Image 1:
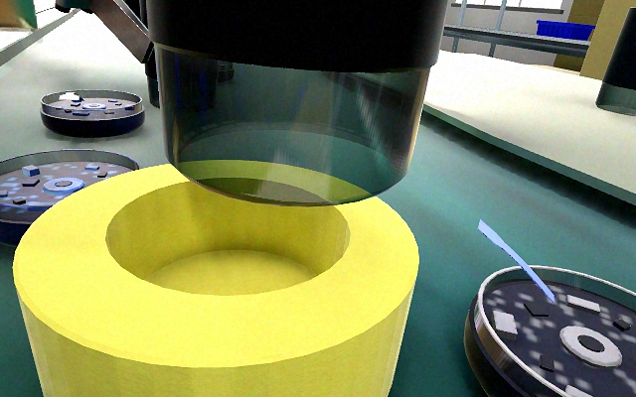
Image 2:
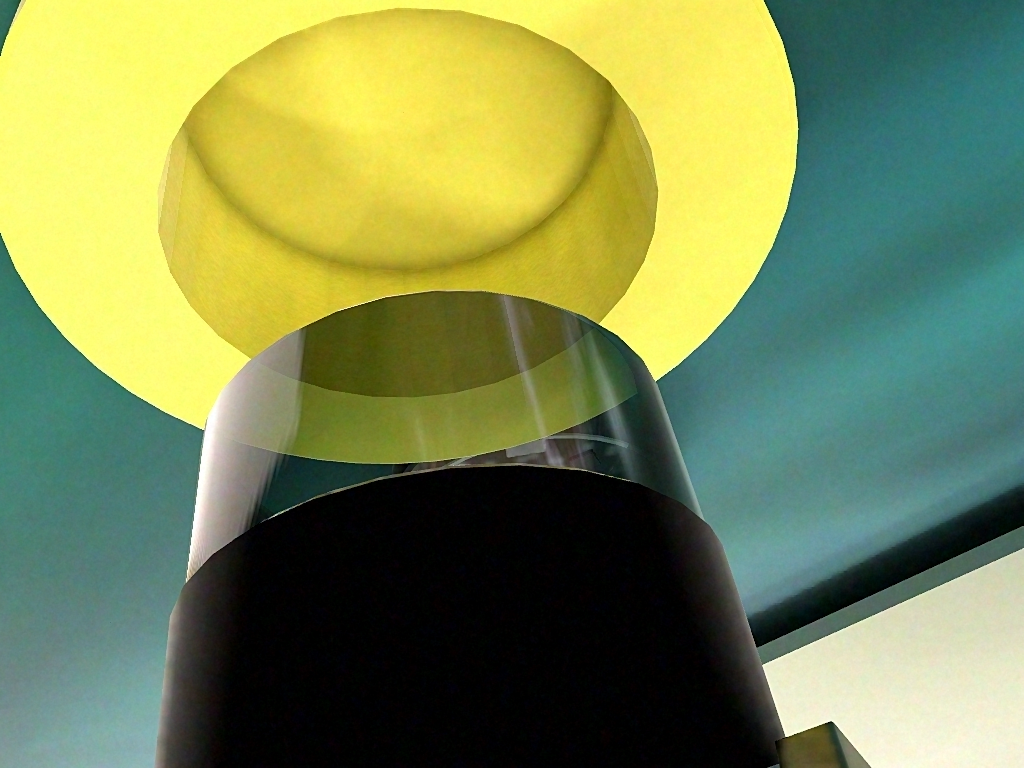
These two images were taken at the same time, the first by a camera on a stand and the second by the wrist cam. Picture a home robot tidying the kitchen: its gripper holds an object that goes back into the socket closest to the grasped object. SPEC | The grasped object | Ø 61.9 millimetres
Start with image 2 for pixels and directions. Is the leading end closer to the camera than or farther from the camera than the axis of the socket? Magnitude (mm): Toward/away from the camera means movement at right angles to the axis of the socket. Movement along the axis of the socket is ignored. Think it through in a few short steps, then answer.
Image 2: leading end at (437, 439), socket at (417, 240)
Image 1: leading end at (289, 159), socket at (234, 222)
Let g be the gap along the axis, d the offset away from image 2's camera, and s the offset to the right in image 2
s ≈ -0.1 mm
In image 2 it looks 26.0 mm out along the axis: 0.66 g + 0.75 d = 26.0
In image 1 it looks 15.6 mm out along the axis: 0.88 g - 0.23 d + 0.42 s = 15.6
Solving: g = 21.8 mm, d = 15.5 mm
=> Farther, 15.5 mm
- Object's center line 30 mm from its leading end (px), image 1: (297, 31)
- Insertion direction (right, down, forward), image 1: [-0.09, 0.90, 0.42]
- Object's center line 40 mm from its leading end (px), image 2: (471, 742)
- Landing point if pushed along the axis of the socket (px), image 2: (424, 320)
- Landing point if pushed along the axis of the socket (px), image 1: (284, 235)
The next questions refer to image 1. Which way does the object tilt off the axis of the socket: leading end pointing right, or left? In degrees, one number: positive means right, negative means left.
0
